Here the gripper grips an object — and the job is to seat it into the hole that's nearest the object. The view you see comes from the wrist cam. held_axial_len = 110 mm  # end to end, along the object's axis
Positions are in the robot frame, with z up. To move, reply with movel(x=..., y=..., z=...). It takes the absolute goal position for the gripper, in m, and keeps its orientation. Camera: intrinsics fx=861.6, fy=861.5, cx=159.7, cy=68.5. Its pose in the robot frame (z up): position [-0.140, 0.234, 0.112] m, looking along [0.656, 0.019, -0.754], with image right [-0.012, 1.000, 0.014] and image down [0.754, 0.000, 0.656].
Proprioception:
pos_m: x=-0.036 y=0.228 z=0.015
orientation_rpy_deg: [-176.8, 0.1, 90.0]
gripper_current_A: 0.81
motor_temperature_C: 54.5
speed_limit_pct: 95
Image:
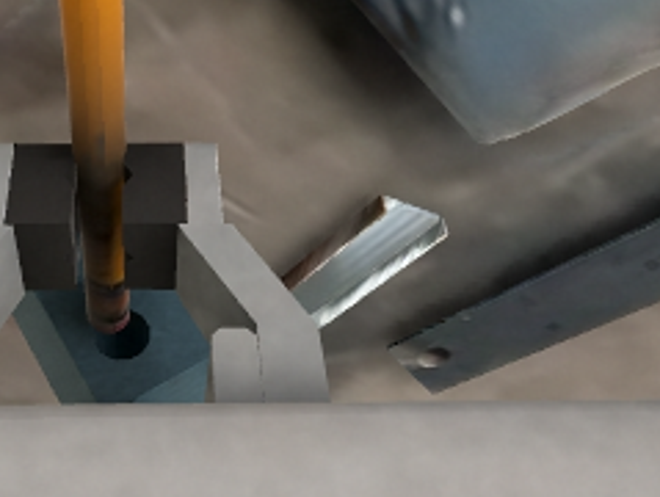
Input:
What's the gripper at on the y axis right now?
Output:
0.228
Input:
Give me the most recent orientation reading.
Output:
[-176.8, 0.1, 90.0]
